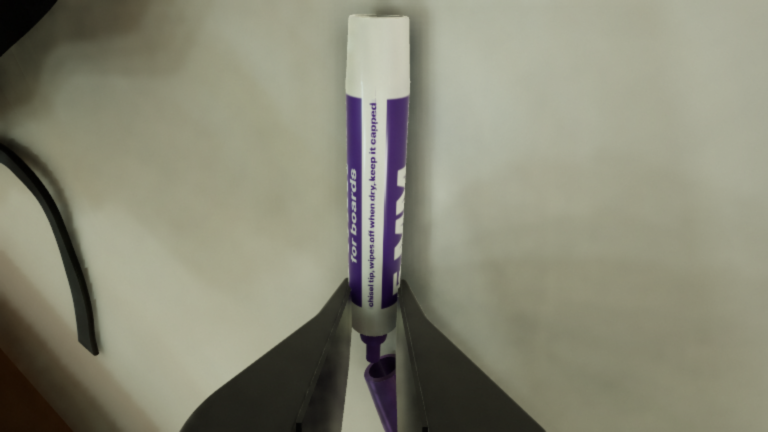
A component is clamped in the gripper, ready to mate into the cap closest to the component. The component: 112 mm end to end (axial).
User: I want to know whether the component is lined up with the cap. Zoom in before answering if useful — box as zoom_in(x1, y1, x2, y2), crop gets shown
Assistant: zoom_in(290, 300, 400, 410)
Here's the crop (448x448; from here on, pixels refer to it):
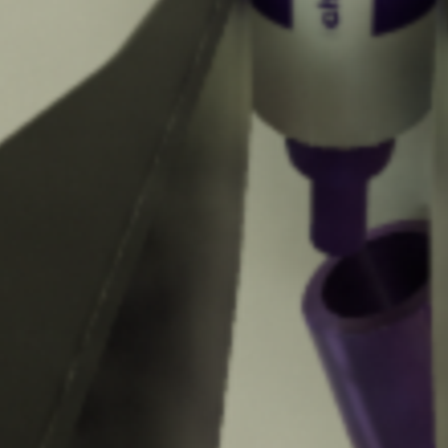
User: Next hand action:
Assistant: Tilt the component's rear end 19 degrees left and 18 degrees to the far side, pivoting on its leading end. Shift the component 2.6 mm right. Then guide it straight in.
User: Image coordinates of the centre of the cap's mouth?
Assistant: (380, 273)
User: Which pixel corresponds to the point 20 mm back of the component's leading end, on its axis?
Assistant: (341, 73)
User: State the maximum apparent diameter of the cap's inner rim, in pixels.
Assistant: 129 px
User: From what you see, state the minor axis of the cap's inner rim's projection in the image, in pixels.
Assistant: 70 px
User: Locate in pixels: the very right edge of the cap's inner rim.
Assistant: (437, 243)
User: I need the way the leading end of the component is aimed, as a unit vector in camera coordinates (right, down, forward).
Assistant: [-0.02, 0.89, 0.45]
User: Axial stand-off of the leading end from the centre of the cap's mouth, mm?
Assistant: 3.5 mm
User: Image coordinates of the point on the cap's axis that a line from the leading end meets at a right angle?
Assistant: (365, 240)
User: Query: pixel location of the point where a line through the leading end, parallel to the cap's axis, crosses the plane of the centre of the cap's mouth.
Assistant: (353, 285)
